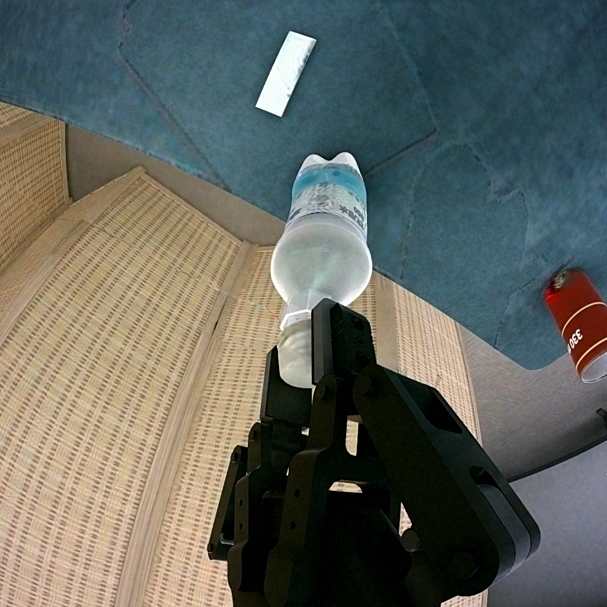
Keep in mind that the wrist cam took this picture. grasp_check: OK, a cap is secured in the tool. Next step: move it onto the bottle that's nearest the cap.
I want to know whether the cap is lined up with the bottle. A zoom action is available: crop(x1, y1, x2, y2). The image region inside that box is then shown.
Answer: crop(260, 280, 370, 390)
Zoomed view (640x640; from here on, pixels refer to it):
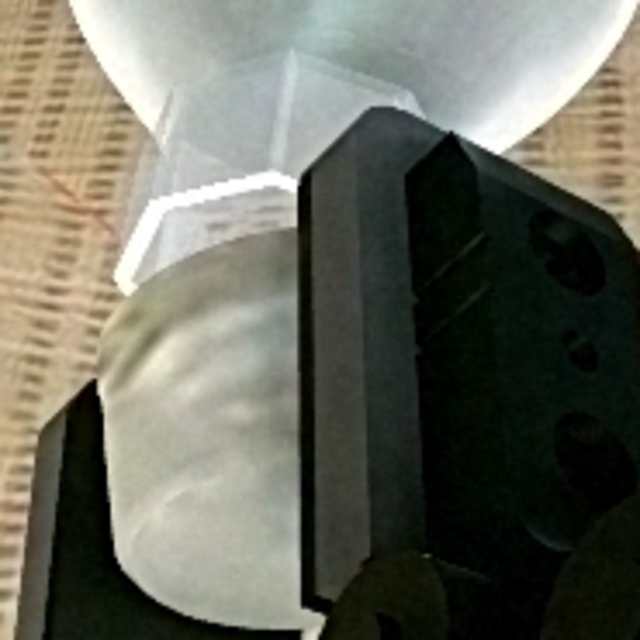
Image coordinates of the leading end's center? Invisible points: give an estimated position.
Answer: [303, 349]
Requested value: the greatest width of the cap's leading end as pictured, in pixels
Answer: 414
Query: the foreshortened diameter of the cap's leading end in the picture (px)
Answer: 222
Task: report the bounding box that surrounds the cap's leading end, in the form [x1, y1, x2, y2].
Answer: [96, 224, 506, 452]
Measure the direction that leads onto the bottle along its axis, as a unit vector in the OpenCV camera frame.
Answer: [0.12, -0.71, 0.70]
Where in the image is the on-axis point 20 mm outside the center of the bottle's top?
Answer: [248, 501]
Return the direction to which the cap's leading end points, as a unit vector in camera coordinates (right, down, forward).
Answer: [-0.10, -0.76, 0.64]
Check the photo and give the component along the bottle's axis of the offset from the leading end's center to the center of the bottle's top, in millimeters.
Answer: 5
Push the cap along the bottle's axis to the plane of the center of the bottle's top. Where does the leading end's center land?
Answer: [310, 298]
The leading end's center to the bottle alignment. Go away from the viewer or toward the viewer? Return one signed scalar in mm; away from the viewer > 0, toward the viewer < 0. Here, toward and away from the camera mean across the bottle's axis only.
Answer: -1
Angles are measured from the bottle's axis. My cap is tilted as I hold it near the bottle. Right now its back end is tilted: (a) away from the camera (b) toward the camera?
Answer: a
